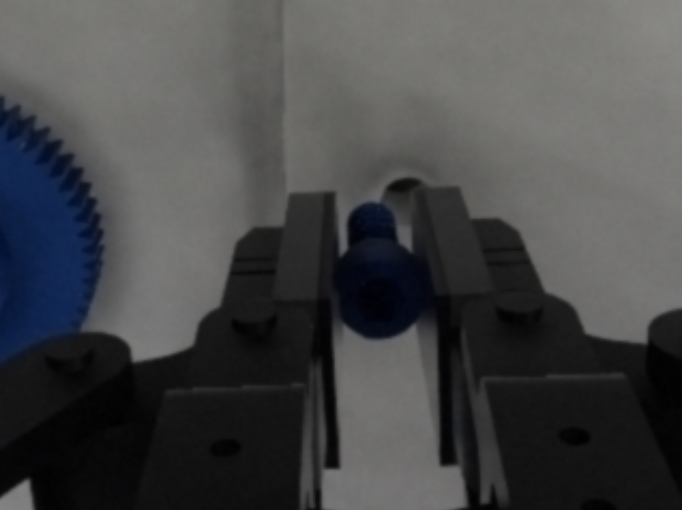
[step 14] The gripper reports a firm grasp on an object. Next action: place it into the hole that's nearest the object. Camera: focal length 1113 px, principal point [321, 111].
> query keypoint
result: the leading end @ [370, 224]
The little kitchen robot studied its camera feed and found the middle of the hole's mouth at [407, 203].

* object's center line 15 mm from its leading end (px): [375, 264]
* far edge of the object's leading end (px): [374, 246]
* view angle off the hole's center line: 27 deg
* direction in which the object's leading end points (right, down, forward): [-0.01, -0.30, 0.96]
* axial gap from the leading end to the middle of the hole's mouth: 10.0 mm
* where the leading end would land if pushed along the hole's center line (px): [367, 196]
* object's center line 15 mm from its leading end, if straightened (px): [376, 272]
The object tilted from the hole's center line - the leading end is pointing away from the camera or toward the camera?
away
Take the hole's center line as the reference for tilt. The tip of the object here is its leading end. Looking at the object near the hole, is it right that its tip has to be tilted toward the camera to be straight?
Yes
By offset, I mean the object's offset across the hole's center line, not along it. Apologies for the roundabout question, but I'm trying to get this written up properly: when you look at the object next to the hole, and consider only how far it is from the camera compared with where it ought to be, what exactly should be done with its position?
Move it farther from the camera
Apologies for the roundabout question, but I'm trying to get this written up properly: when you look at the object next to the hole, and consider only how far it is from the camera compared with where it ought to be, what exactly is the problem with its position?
It's too close to the camera
